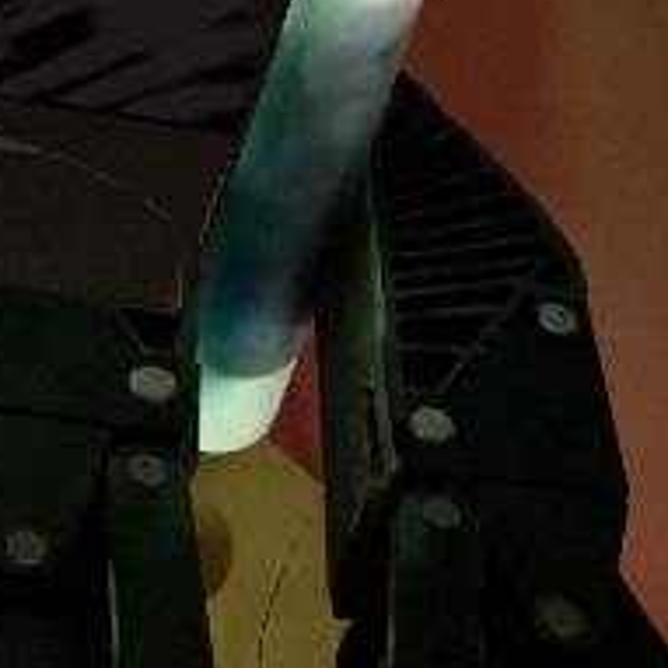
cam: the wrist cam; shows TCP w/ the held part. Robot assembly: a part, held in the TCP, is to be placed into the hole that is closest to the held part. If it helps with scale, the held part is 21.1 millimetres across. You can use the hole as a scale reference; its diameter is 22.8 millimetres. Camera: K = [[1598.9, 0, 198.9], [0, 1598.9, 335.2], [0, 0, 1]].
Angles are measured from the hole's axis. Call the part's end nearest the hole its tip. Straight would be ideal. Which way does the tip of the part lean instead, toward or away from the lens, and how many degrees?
Toward the lens, 10°

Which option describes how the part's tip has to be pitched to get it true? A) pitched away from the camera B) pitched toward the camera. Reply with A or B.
A

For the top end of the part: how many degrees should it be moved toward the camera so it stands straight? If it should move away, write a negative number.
+10°

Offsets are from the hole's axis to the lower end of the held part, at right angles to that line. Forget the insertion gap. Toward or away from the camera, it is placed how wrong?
Too far away from the camera

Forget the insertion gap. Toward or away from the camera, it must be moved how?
Toward the camera
